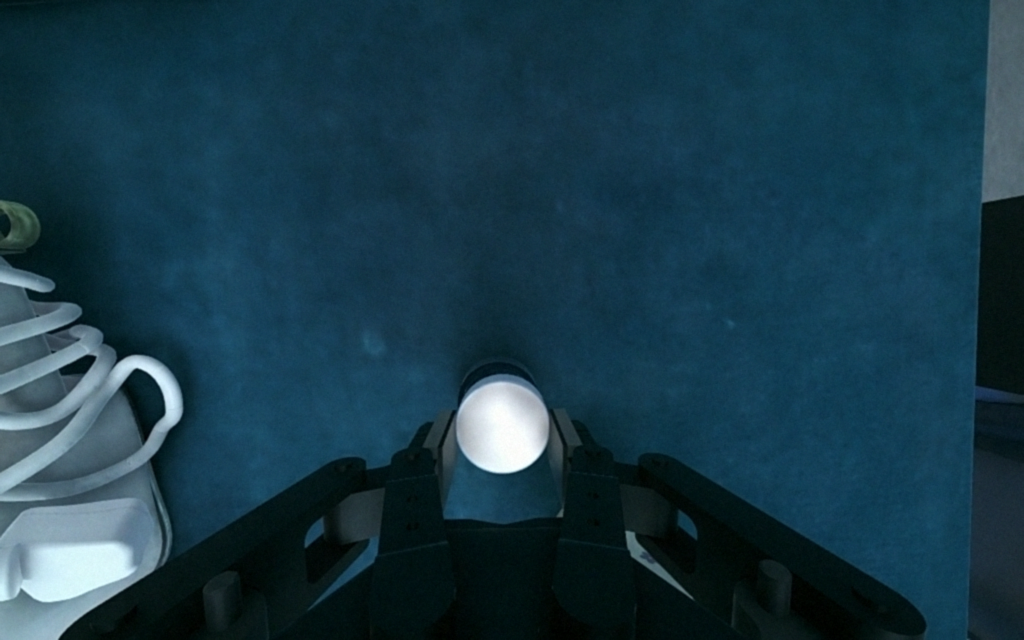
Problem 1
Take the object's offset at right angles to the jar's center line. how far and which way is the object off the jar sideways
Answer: 2 mm right
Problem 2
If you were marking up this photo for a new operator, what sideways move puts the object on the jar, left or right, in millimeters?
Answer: Left, 2 mm
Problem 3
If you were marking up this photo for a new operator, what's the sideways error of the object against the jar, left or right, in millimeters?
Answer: Right, 2 mm
